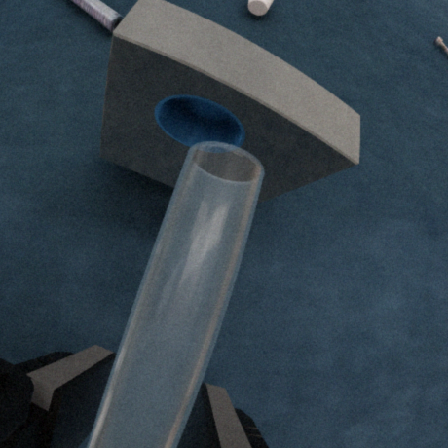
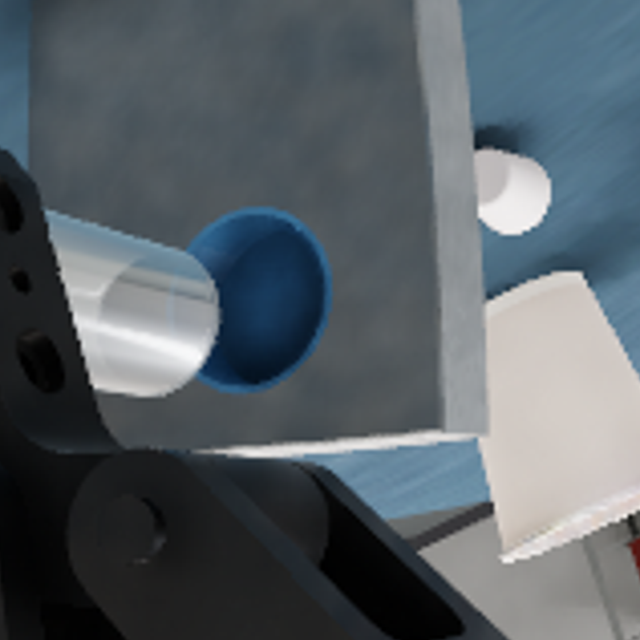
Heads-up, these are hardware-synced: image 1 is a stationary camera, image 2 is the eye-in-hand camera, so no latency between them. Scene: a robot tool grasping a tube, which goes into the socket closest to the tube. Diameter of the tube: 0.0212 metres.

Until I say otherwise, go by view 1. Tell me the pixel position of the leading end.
x=226, y=163

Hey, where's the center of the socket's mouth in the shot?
x=198, y=126

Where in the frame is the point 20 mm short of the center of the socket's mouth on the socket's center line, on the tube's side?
x=175, y=189

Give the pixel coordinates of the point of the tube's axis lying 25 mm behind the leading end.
x=197, y=253

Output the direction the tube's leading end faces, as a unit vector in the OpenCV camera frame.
[0.31, -0.91, 0.28]

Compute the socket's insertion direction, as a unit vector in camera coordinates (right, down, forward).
[0.31, -0.91, 0.27]

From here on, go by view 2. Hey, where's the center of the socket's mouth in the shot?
x=247, y=299

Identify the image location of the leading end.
x=155, y=322

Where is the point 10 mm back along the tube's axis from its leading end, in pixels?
x=114, y=313

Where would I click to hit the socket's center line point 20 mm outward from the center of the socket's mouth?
x=171, y=280

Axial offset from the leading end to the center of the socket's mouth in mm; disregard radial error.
8.8 mm

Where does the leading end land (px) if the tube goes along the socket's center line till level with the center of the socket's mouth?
x=188, y=329

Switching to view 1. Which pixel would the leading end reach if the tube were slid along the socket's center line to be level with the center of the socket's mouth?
x=233, y=137

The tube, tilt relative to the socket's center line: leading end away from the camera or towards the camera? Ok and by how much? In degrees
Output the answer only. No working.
0.3 degrees away
